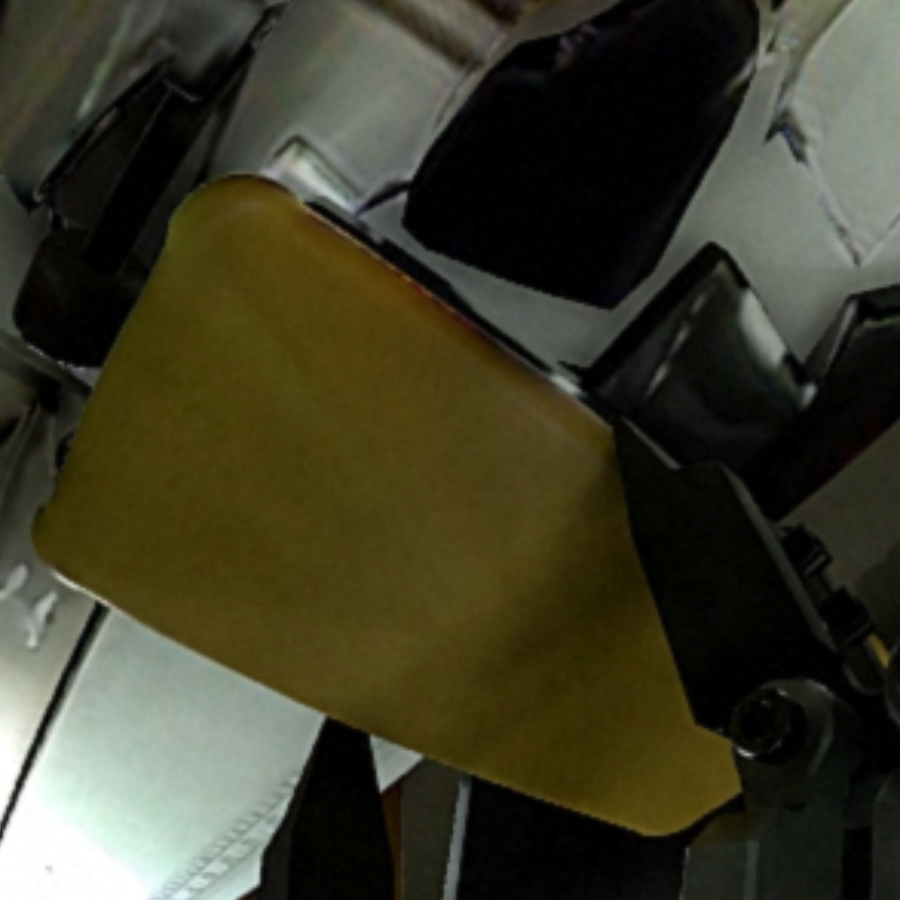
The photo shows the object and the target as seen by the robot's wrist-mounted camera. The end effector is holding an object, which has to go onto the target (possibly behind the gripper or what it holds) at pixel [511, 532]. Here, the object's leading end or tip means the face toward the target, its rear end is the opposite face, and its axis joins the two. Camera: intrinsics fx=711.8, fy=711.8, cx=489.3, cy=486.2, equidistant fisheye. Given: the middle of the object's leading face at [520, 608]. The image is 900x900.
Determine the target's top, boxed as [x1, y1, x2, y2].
[125, 182, 819, 728]
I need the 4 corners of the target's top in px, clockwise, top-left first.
[292, 182], [819, 579], [635, 728], [125, 465]
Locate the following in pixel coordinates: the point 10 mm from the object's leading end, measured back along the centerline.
[527, 647]
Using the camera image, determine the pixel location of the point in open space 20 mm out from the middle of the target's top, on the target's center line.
[522, 590]
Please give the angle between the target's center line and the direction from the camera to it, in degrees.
38°
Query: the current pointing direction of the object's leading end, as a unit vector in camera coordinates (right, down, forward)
[-0.07, -0.55, 0.83]
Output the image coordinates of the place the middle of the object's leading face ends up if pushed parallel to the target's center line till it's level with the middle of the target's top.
[503, 508]
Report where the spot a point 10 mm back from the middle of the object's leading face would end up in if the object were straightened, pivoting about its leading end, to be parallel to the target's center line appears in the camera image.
[527, 647]
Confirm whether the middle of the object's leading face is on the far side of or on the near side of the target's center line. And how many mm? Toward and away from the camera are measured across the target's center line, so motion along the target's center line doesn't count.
Near side, 7 mm
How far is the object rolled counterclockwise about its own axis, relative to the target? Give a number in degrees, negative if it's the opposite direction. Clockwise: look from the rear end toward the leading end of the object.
0
